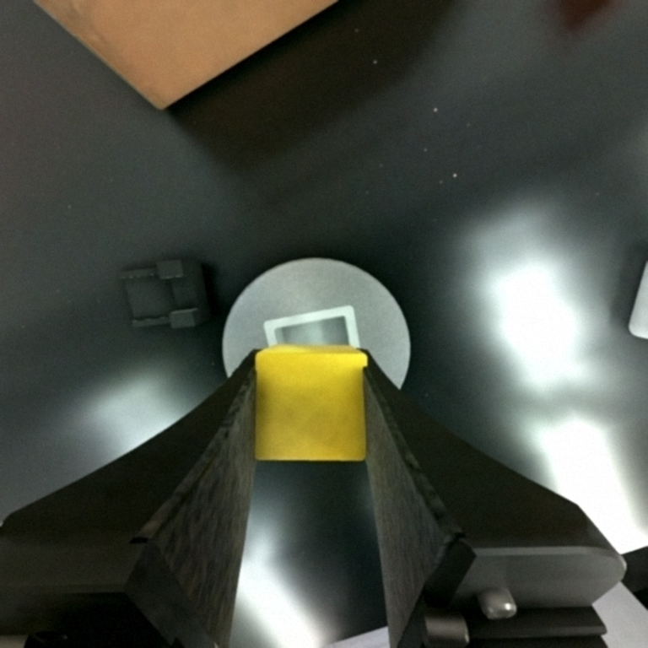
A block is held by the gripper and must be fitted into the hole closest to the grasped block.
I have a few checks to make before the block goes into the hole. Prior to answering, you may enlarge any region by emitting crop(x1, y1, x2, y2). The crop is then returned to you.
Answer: crop(200, 210, 440, 450)
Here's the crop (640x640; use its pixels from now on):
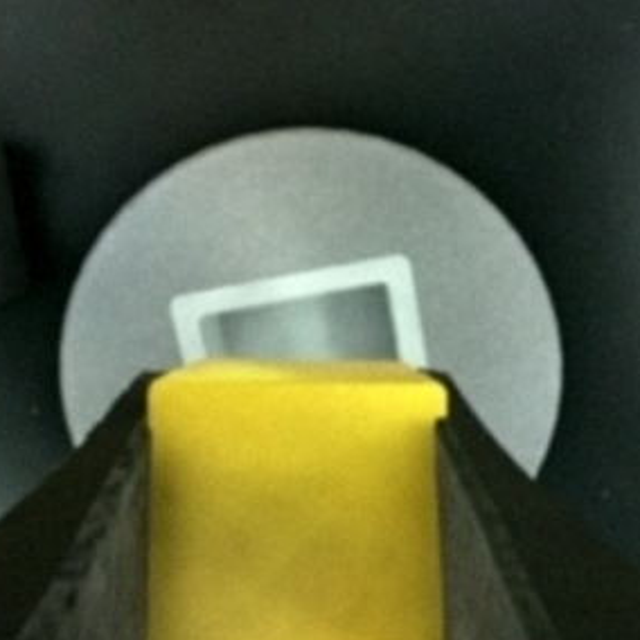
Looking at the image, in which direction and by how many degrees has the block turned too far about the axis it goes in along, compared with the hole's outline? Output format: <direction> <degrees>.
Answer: clockwise 12
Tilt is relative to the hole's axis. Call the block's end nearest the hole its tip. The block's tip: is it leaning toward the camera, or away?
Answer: away
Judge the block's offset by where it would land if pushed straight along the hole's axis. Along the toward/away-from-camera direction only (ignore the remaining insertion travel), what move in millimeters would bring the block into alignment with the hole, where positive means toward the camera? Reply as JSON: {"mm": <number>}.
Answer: {"mm": 5}
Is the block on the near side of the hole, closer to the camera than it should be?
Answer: No
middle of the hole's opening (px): (310,386)
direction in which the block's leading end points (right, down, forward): [-0.02, 0.00, 1.00]
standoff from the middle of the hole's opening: 26 mm
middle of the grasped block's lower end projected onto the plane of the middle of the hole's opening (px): (307,408)
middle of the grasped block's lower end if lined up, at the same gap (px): (304,439)
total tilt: 12°
